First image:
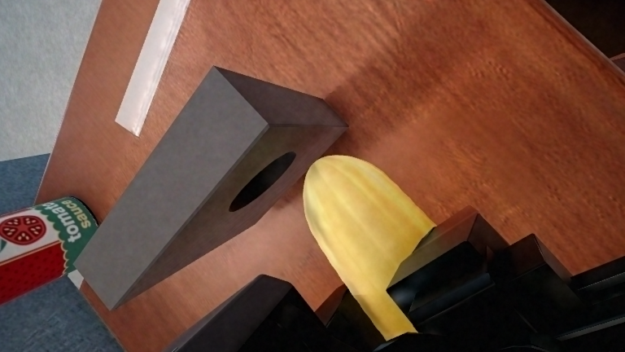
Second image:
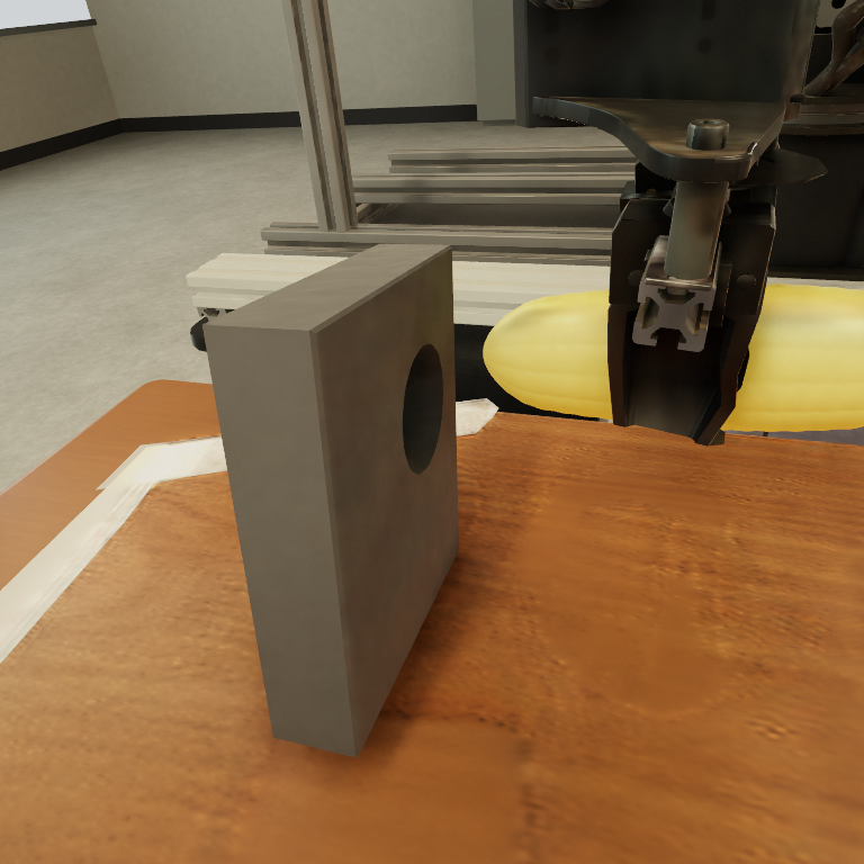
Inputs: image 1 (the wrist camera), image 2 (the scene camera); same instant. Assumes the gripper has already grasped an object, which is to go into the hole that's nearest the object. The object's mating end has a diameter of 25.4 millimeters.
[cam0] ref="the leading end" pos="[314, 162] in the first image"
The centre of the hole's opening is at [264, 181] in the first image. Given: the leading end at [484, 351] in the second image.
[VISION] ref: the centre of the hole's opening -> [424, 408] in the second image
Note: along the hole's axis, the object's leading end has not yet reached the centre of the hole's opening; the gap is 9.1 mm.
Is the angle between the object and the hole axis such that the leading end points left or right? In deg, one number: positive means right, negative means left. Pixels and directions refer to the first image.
+3
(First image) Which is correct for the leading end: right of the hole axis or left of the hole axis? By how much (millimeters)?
Right, 15.7 mm
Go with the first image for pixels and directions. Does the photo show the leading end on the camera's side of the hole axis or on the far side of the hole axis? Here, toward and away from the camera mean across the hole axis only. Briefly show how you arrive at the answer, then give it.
The first image: leading end at [314, 162], hole at [264, 181]
The second image: leading end at [484, 351], hole at [424, 408]
Let g be the gap along the axis, d the offset away from the first image's camera, and s the offset to the right in the first image
s ≈ 15.7 mm
In the first image it looks 5.7 mm out along the axis: 0.98 g + 0.2 d - 0.02 s = 5.7
In the second image it looks -15.1 mm across the axis (down is positive): 1.0 d - 0.02 s = -15.1
Solving: g = 9.2 mm, d = -14.8 mm
Final answer: Camera's side
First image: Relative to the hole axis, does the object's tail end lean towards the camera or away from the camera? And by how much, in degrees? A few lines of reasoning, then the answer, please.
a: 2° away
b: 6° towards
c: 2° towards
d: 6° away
If it were straight, the object would be seen about 82° from end-on
It's seen about 80° from end-on
Its tail end leans 82 - 80 = 2° towards the camera, so its leading end points away from the camera
Final answer: c
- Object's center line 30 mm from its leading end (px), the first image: [383, 243]
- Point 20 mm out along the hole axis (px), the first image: [304, 225]
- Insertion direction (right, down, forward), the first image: [-0.68, -0.72, 0.11]
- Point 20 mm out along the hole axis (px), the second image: [511, 416]
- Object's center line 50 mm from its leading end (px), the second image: [704, 356]
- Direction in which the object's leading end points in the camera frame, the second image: [-0.94, -0.06, 0.34]
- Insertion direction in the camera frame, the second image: [-0.95, -0.09, 0.29]
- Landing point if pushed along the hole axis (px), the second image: [448, 349]
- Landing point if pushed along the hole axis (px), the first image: [293, 140]
